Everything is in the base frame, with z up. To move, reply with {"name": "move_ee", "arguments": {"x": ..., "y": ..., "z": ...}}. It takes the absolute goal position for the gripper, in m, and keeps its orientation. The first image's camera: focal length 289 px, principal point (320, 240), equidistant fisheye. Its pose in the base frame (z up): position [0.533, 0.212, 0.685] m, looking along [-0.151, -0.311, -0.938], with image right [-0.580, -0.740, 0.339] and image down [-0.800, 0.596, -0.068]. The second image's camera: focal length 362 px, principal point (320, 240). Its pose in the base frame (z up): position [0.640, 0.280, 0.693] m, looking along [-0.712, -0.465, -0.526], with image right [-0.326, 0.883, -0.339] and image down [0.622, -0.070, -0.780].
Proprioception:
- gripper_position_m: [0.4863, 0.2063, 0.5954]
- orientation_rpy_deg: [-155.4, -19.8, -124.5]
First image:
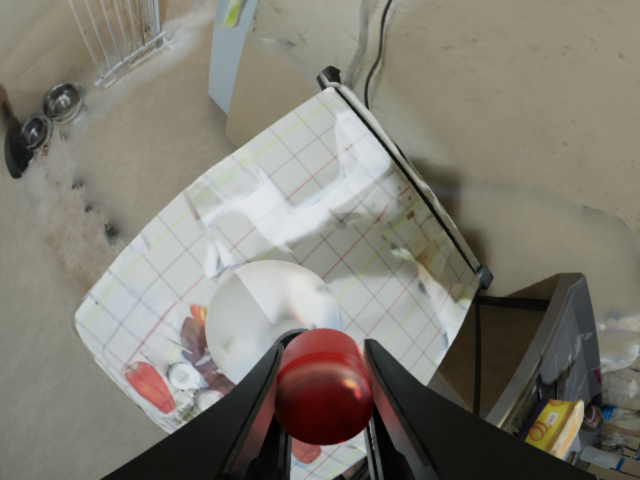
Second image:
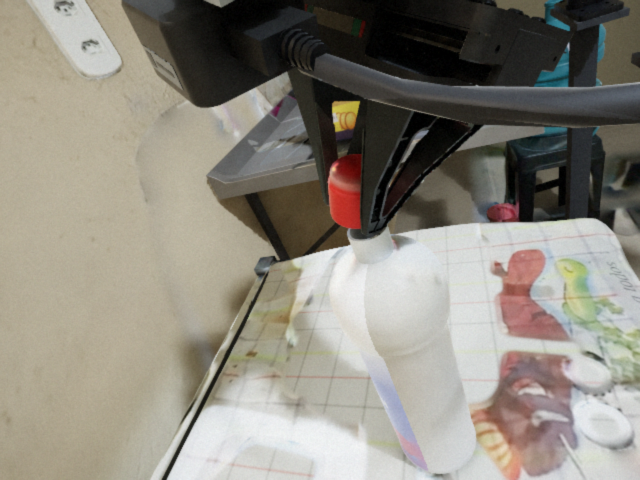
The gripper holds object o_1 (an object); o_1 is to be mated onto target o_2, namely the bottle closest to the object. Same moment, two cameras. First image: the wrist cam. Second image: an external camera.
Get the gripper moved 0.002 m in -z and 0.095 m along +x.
{"name": "move_ee", "arguments": {"x": 0.5813, "y": 0.2063, "z": 0.5934}}

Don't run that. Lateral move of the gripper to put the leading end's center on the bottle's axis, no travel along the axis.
{"name": "move_ee", "arguments": {"x": 0.4902, "y": 0.2106, "z": 0.5954}}
